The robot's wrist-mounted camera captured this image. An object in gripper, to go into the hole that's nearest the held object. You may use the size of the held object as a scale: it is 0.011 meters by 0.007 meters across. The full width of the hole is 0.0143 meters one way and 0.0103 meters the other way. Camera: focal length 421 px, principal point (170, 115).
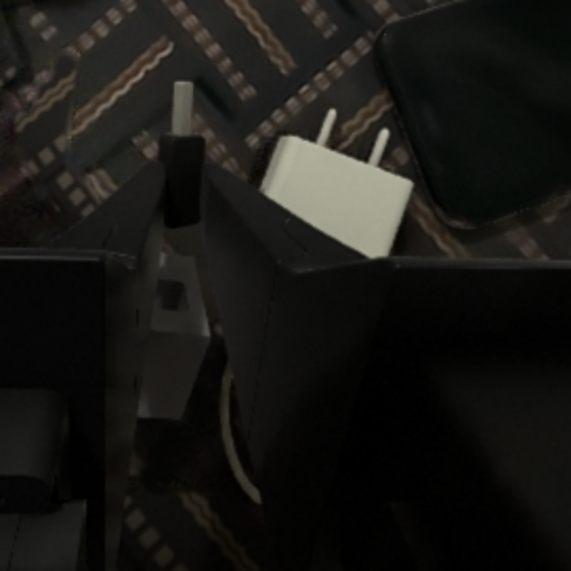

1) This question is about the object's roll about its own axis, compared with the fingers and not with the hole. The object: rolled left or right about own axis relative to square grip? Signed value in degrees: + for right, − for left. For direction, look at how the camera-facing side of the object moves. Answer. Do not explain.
+28

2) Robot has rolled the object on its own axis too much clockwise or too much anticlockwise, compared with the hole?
anticlockwise

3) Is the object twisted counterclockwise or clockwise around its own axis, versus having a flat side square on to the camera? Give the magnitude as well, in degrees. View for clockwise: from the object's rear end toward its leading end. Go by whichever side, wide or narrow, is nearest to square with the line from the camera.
Counterclockwise, 33 degrees

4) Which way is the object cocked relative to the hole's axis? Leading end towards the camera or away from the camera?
Towards

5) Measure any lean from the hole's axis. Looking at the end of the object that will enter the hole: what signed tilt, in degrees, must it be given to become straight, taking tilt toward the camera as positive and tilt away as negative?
-11°

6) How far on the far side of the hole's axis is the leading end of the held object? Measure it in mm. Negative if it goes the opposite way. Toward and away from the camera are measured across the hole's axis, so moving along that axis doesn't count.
+7.7

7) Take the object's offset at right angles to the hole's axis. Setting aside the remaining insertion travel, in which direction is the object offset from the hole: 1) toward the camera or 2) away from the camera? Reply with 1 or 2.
2

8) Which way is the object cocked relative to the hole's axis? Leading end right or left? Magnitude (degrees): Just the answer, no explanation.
Right, 13 degrees

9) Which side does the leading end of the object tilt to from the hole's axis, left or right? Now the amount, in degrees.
Right, 13 degrees

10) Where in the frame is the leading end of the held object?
(178, 223)

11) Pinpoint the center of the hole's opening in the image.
(160, 293)

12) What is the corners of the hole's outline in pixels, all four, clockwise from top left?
(133, 275), (184, 281), (190, 312), (134, 306)

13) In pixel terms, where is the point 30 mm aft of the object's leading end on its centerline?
(183, 110)

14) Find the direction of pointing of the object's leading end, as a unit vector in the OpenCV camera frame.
[-0.04, 0.99, 0.15]

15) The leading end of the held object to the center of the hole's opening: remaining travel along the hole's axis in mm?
16.8 mm

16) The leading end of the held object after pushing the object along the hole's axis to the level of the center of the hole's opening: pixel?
(163, 272)
